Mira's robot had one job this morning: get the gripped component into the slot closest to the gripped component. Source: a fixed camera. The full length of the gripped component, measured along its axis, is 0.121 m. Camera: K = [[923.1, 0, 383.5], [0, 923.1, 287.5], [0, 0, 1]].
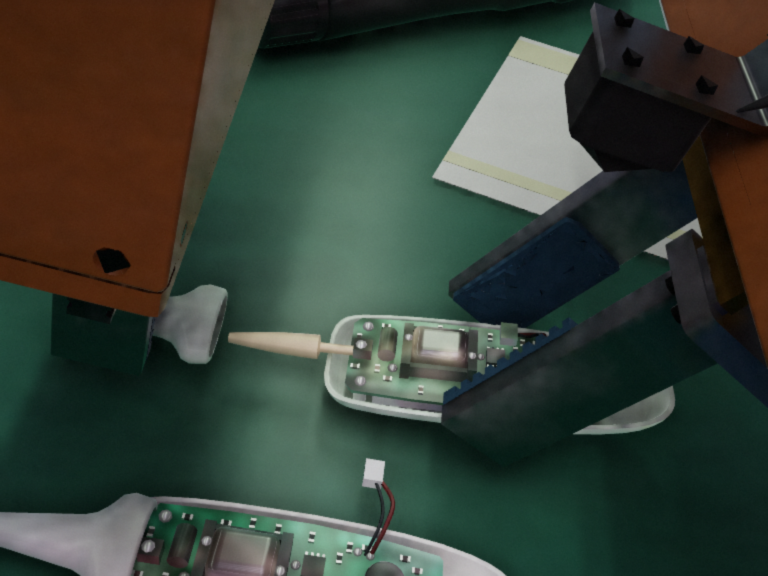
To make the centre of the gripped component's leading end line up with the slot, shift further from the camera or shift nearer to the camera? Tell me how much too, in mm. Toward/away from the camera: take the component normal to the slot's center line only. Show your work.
Leading end at [229, 337], slot at [217, 325]
Gap along the axis ≈ 4.4 mm
Pushed straight in, it lands at [213, 334]
Its miss has a component of 3.0 px nearer to the camera
Scale that way ≈ 0.52 px/mm
Offset = 3.0 / 0.52 = 5.8 mm
=> Further, 5.8 mm
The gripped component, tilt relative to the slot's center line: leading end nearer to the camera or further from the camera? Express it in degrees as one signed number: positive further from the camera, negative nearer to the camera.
+3
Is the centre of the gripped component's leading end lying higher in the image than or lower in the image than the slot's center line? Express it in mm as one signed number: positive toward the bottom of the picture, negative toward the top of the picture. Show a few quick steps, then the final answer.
Leading end at [229, 337], slot at [217, 325]
Gap along the axis ≈ 4.4 mm
Pushed straight in, it lands at [213, 334]
Its miss has a component of 9.8 px toward the bottom of the picture
Scale that way ≈ 3.65 px/mm
Offset = 9.8 / 3.65 = 2.7 mm
=> +2.7
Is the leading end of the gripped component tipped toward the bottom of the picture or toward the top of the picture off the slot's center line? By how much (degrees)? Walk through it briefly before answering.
Leading end at [229, 337]
50 mm back along its center line: [412, 357]
If it were straight, that would be at [410, 367]
The difference has a component of 10.2 px toward the top of the picture
At about 3.69 px/mm, that's 10.2 / 3.69 = 2.8 mm
Its back end leans asin(2.8 / 50) = 3° that way, so its leading end points toward the bottom of the picture
=> Down, 3°
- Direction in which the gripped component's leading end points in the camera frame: [-0.99, -0.10, 0.03]
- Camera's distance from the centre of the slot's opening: 26.1 cm
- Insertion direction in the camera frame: [-0.99, -0.16, -0.03]
